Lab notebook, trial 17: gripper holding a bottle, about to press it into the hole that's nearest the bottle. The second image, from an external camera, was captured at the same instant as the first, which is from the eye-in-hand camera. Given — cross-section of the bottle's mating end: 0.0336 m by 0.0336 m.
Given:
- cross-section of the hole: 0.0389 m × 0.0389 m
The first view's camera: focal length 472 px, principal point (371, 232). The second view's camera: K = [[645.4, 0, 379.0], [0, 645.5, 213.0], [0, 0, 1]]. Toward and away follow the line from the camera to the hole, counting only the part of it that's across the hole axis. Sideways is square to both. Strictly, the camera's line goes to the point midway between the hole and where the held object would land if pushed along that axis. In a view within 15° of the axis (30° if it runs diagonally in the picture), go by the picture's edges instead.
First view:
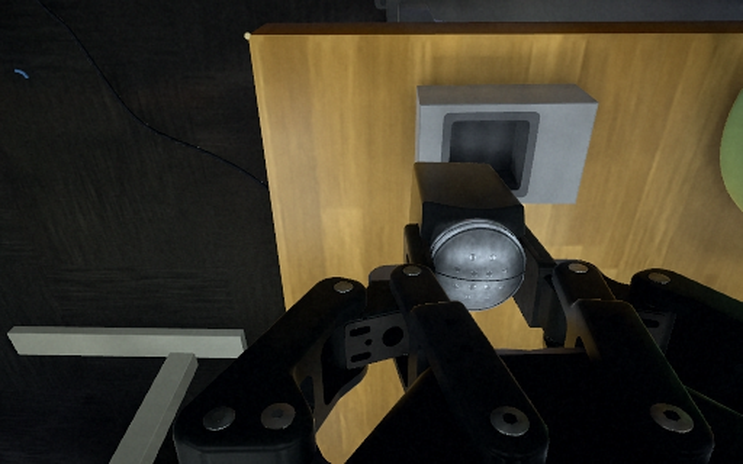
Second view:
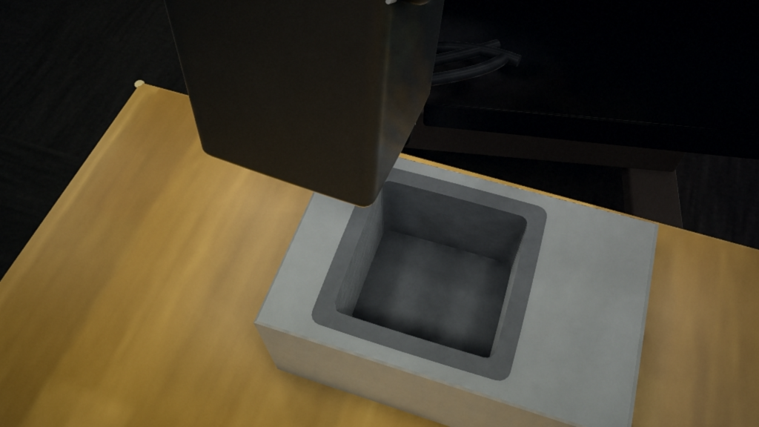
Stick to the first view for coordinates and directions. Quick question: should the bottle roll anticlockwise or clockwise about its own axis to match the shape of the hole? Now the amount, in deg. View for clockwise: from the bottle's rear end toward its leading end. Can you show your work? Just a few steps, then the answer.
Across its leading end, its midline runs from (410, 197) to (486, 200)
Matched to the hole, that would run from (410, 199) to (486, 198)
So it's rolled about 3° clockwise
Answer: 3 degrees anticlockwise
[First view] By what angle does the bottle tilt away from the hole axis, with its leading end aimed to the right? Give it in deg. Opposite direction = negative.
-4
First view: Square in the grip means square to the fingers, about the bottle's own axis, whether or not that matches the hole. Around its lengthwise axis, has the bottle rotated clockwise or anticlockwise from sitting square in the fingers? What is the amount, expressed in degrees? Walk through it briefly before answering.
Across its leading end, its midline runs from (410, 197) to (486, 200)
Square in the fingers, that would run from (410, 199) to (486, 198)
So it's rolled about 2° clockwise
Answer: 2 degrees clockwise
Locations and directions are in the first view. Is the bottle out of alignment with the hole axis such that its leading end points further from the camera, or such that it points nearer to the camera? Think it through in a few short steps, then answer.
If it were straight, the bottle would be seen about 28° from end-on
It's seen about 22° from end-on
Its rear end leans 28 - 22 = 6° nearer to the camera, so its leading end points further from the camera
Answer: Further
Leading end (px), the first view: (448, 198)
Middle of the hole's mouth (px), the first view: (487, 157)
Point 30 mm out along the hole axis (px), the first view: (498, 182)
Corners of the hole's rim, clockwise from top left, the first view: (451, 120), (531, 120), (520, 190), (446, 191)
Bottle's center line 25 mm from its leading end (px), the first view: (457, 220)
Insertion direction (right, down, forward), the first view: [0.04, -0.52, 0.85]
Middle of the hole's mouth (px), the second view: (433, 262)
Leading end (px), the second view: (321, 121)
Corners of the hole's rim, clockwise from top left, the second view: (383, 178), (530, 217), (493, 361), (330, 310)
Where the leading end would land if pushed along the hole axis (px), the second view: (339, 236)
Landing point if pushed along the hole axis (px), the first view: (439, 158)
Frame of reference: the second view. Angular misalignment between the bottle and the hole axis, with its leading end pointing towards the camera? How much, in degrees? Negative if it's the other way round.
6
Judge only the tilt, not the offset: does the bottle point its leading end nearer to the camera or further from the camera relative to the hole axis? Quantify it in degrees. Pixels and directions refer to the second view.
6 degrees nearer
